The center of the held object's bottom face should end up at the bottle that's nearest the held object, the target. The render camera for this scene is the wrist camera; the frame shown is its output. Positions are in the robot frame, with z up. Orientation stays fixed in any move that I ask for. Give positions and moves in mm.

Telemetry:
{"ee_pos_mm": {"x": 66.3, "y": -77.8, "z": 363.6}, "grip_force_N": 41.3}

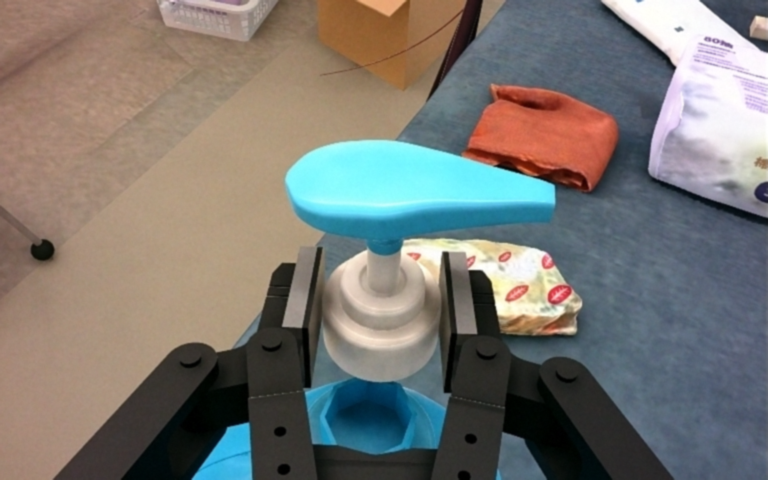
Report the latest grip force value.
41.3 N
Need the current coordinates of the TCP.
{"x": 66.3, "y": -77.8, "z": 363.6}
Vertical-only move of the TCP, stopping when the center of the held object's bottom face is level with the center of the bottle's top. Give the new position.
{"x": 66.3, "y": -77.8, "z": 347.0}
